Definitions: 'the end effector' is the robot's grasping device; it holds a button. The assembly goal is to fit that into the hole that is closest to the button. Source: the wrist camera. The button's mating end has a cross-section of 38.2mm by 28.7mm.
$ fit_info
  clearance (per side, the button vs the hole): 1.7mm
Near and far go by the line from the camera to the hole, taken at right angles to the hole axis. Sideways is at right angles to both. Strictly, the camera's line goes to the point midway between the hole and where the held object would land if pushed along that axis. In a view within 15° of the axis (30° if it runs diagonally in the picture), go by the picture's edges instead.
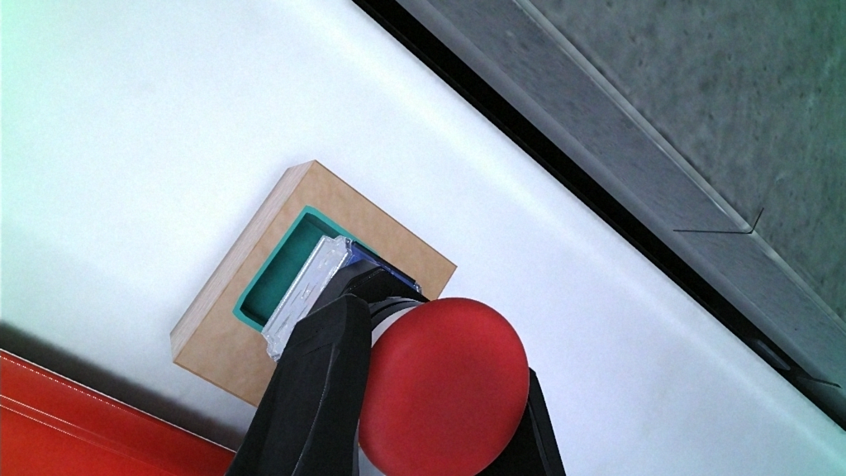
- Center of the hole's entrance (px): [310, 283]
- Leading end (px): [330, 305]
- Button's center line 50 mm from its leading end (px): [402, 360]
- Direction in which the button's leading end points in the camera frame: [-0.46, -0.15, 0.88]
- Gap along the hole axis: 33.7 mm
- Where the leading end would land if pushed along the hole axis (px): [304, 291]
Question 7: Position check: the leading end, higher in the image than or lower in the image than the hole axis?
Lower
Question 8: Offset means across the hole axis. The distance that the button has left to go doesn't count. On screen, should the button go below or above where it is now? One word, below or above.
above
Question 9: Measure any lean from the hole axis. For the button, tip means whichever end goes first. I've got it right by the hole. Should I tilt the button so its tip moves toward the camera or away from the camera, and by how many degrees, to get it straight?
Tip away from the camera, 6°
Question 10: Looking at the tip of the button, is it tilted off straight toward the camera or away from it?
Toward
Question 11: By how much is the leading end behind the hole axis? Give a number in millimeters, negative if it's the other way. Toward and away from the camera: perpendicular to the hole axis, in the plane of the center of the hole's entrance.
-0.4
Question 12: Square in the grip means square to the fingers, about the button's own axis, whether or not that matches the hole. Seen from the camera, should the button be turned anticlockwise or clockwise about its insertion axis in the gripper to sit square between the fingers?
Anticlockwise
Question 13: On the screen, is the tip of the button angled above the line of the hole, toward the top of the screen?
Yes
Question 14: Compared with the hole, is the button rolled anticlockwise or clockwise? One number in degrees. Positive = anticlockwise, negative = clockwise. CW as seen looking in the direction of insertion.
3
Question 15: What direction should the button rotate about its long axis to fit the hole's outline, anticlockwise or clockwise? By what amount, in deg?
Clockwise, 3°
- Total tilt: 7°
